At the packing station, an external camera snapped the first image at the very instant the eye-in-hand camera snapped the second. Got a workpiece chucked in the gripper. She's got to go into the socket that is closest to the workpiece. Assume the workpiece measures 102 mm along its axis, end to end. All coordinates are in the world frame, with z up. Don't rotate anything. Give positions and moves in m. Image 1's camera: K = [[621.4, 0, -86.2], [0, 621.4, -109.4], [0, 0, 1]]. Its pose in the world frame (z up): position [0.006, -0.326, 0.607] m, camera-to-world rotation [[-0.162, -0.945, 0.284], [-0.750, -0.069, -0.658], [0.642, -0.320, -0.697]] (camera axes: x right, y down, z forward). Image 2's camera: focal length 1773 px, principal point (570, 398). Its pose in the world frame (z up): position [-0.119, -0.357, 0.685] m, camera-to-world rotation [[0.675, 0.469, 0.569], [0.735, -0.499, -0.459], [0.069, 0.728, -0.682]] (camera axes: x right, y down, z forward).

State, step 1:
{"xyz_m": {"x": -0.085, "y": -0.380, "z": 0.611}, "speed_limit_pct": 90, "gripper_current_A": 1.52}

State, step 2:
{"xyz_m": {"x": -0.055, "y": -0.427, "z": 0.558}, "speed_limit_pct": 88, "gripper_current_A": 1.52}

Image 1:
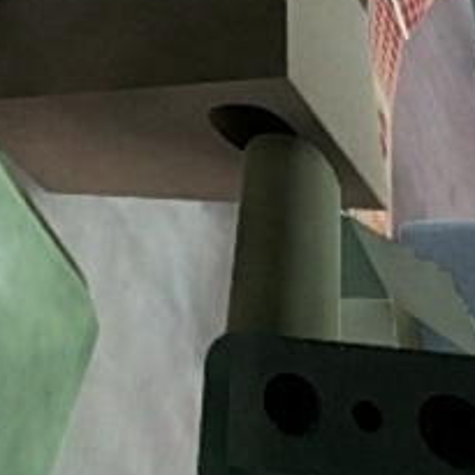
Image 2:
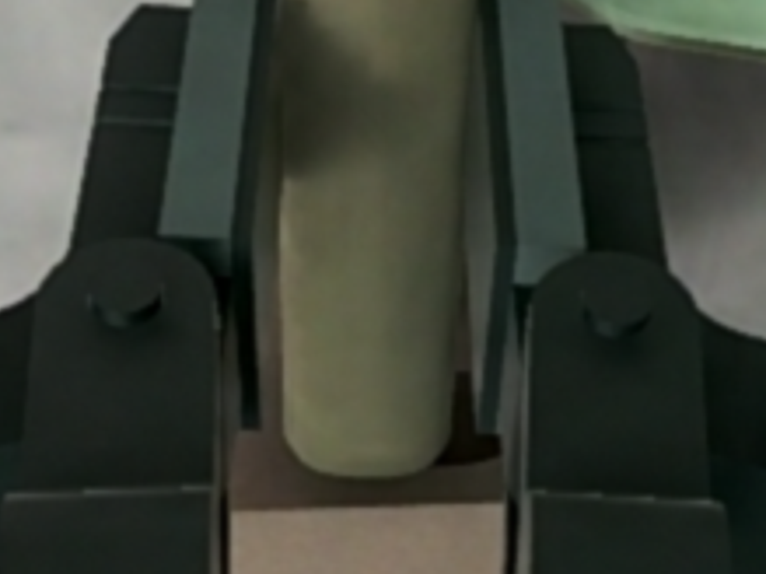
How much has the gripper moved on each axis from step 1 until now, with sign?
{"x": 0.030, "y": -0.047, "z": -0.053}

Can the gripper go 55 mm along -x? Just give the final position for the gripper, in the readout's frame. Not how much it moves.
{"x": -0.110, "y": -0.427, "z": 0.558}

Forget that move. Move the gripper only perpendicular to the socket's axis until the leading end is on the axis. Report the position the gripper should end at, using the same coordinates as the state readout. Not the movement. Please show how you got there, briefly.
Now at {"x": -0.055, "y": -0.427, "z": 0.558}
Move by {"x": 0.006, "y": 0.006, "z": -0.003}
x: -0.055 + 0.006 = -0.049
y: -0.427 + 0.006 = -0.421
z: 0.558 - 0.003 = 0.555
Answer: {"x": -0.049, "y": -0.421, "z": 0.555}
